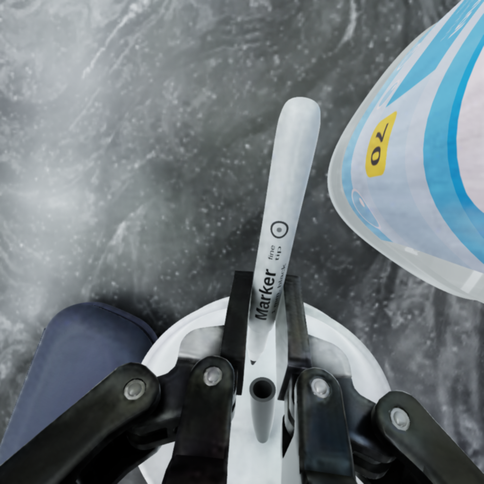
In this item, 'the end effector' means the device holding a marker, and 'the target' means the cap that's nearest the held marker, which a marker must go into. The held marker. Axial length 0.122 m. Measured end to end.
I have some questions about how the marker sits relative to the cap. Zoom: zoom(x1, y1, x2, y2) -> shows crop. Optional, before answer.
zoom(200, 320, 300, 420)
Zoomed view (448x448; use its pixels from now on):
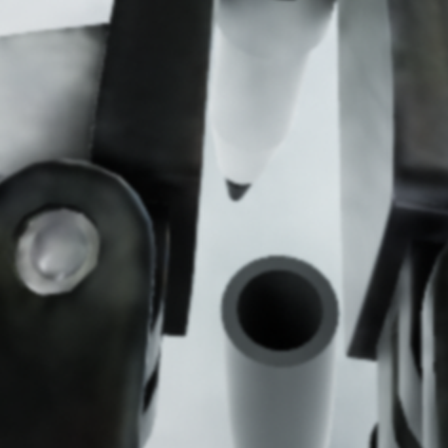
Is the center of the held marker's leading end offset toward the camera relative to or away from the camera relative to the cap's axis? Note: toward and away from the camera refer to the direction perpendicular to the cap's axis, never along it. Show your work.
Leading end at [235, 196], cap at [279, 309]
Gap along the axis ≈ 13.3 mm
Pushed straight in, it lands at [237, 269]
Its miss has a component of 40.4 px away from the camera
Scale that way ≈ 8.44 px/mm
Offset = 40.4 / 8.44 = 4.8 mm
So: Away
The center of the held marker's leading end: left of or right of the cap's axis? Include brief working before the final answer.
Leading end at [235, 196], cap at [279, 309]
Gap along the axis ≈ 13.3 mm
Pushed straight in, it lands at [237, 269]
Its miss has a component of 41.8 px left
Scale that way ≈ 9.08 px/mm
Offset = 41.8 / 9.08 = 4.6 mm
So: Left
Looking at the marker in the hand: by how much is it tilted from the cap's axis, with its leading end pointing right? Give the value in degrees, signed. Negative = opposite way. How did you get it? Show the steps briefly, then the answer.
Leading end at [235, 196]
30 mm back along its center line: [265, 38]
If it were straight, that would be at [229, 3]
The difference has a component of 35.5 px right
At about 10.68 px/mm, that's 35.5 / 10.68 = 3.3 mm
Its rear end leans asin(3.3 / 30) = 6° that way, so its leading end points left
So: -6
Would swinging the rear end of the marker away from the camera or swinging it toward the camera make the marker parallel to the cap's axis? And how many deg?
Away, 7 degrees
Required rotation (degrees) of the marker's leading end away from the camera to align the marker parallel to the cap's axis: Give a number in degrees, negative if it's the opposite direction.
-7
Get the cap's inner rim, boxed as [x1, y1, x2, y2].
[236, 270, 322, 351]
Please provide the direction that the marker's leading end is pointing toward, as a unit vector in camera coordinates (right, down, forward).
[-0.07, 0.74, 0.67]
